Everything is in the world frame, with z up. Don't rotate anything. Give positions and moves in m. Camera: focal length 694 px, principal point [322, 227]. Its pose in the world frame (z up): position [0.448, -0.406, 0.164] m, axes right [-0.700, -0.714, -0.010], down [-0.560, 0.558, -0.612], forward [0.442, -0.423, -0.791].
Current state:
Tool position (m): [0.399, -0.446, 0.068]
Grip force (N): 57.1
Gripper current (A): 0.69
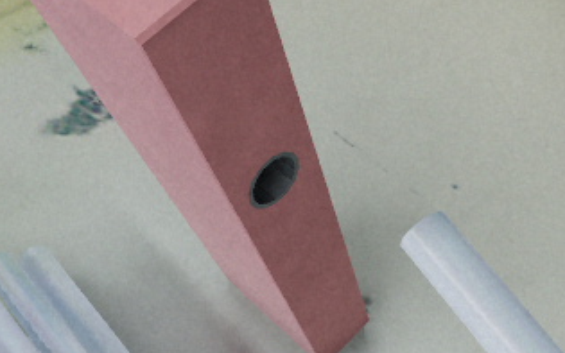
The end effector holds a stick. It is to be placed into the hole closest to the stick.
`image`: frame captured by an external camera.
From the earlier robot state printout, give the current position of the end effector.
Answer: [0.399, -0.446, 0.068]
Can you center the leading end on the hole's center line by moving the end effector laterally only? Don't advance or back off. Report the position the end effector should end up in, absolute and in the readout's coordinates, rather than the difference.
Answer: [0.399, -0.440, 0.063]
